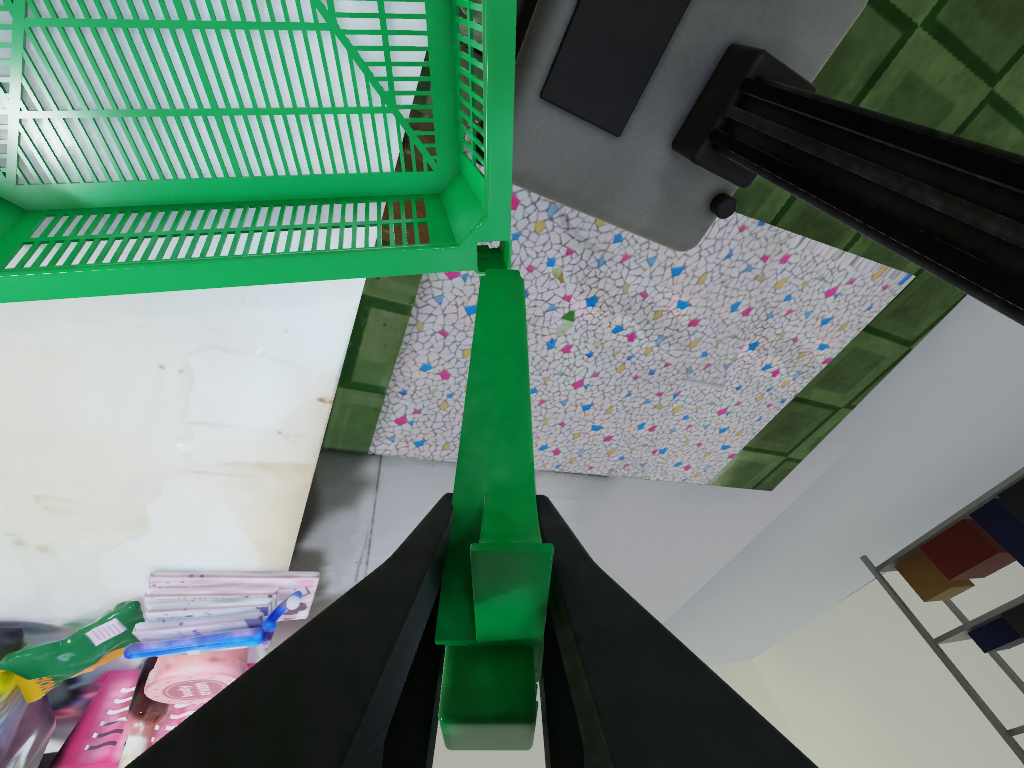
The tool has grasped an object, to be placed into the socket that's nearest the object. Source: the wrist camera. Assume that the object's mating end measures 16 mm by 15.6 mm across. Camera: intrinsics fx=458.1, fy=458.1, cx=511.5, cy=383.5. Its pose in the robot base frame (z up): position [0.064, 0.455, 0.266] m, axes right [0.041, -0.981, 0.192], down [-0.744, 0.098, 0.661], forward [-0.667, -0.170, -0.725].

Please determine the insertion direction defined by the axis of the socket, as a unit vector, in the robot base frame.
[0.00, 0.00, -1.00]

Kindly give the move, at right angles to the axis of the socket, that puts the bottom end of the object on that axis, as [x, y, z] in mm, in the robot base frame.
[0.8, 0.2, 0.0]

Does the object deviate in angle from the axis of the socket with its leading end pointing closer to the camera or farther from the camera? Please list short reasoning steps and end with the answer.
If it were straight, the object would be seen about 32° from end-on
It's seen about 25° from end-on
Its tail end leans 32 - 25 = 7° closer to the camera, so its leading end points farther from the camera
Answer: Farther

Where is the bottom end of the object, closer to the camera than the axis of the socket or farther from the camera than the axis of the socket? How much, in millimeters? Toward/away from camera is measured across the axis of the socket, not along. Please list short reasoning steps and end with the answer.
Leading end at (503, 285), socket at (493, 256)
Gap along the axis ≈ 27.4 mm
Pushed straight in, it lands at (493, 257)
Its miss has a component of 1.5 px farther from the camera
Scale that way ≈ 1.81 px/mm
Offset = 1.5 / 1.81 = 0.8 mm
Answer: Farther, 0.8 mm

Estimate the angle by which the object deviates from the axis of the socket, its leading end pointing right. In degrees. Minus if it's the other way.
9

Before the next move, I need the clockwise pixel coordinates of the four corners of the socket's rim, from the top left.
(476, 242), (509, 240), (508, 269), (477, 272)

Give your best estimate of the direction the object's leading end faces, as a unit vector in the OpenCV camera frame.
[0.00, -0.61, 0.80]

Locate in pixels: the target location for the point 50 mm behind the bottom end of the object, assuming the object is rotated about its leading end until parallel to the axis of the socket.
(526, 350)
